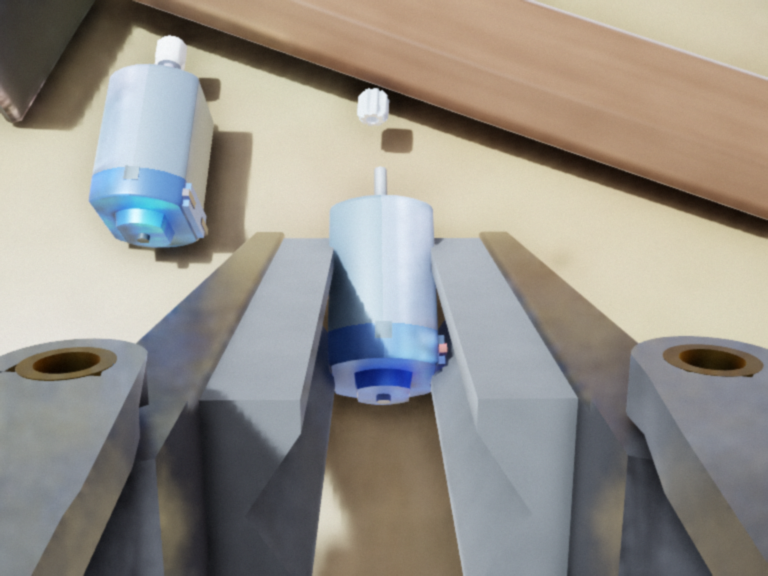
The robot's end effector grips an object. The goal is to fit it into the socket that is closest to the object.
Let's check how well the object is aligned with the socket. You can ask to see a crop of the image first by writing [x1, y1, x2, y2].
[230, 0, 700, 470]
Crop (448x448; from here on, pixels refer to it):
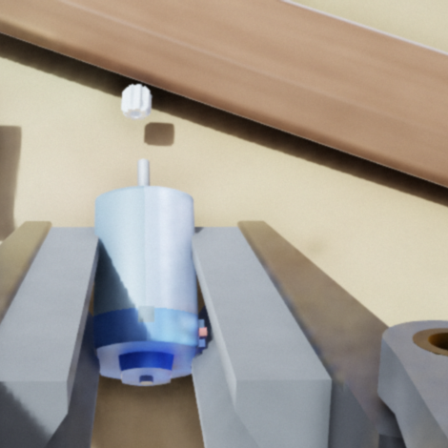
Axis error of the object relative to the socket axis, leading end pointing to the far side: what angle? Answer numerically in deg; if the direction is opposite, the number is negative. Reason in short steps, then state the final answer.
Leading end at (143,160)
30 mm back along its center line: (145,338)
If it were straight, that would be at (132,340)
The difference has a component of 2.3 px to the near side
At about 1.98 px/mm, that's 2.3 / 1.98 = 1.2 mm
Its back end leans asin(1.2 / 30) = 2° that way, so its leading end points to the far side
Answer: 2
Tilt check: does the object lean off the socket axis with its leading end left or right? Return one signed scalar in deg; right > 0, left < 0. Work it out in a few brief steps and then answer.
Leading end at (143,160)
30 mm back along its center line: (145,338)
If it were straight, that would be at (132,340)
The difference has a component of 13.1 px right
At about 6.84 px/mm, that's 13.1 / 6.84 = 1.9 mm
Its back end leans asin(1.9 / 30) = 4° that way, so its leading end points left
Answer: -4
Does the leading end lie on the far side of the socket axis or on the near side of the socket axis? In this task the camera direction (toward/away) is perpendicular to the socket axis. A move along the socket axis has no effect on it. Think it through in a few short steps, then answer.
Leading end at (143,160), socket at (135,114)
Gap along the axis ≈ 14.2 mm
Pushed straight in, it lands at (147,86)
Its miss has a component of 28.8 px to the near side
Scale that way ≈ 3.3 px/mm
Offset = 28.8 / 3.3 = 8.7 mm
Answer: Near side
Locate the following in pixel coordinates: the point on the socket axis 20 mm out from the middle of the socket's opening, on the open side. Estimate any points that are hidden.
(129,216)
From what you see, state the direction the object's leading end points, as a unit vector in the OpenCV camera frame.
[-0.01, -0.92, 0.40]
